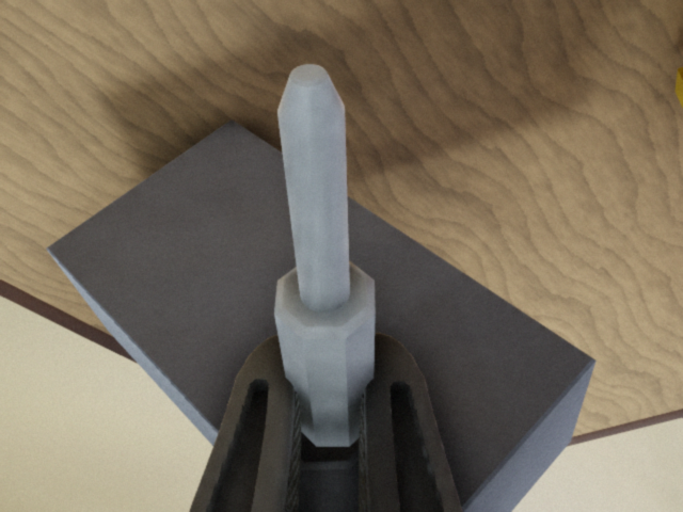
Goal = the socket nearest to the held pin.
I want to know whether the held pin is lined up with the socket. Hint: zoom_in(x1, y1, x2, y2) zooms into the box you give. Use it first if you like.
zoom_in(170, 182, 500, 512)
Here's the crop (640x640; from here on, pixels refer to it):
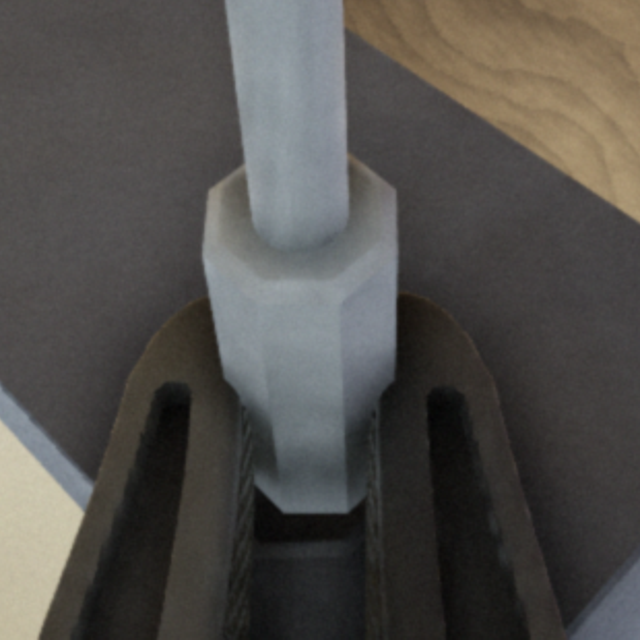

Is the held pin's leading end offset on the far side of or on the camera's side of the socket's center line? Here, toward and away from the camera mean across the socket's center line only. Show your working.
Leading end at [317, 447], socket at [304, 447]
Gap along the axis ≈ 5.4 mm
Pushed straight in, it lands at [327, 475]
Its miss has a component of 34.5 px towards the camera
Scale that way ≈ 10.91 px/mm
Offset = 34.5 / 10.91 = 3.2 mm
So: Camera's side

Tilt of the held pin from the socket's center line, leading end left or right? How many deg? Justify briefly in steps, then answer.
Leading end at [317, 447]
30 mm back along its center line: [301, 229]
If it were straight, that would be at [249, 238]
The difference has a component of 51.8 px right
At about 15.91 px/mm, that's 51.8 / 15.91 = 3.3 mm
Its rear end leans asin(3.3 / 30) = 6° that way, so its leading end points left
So: Left, 6 degrees

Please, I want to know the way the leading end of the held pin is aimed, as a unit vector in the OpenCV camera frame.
[0.03, 0.63, 0.77]
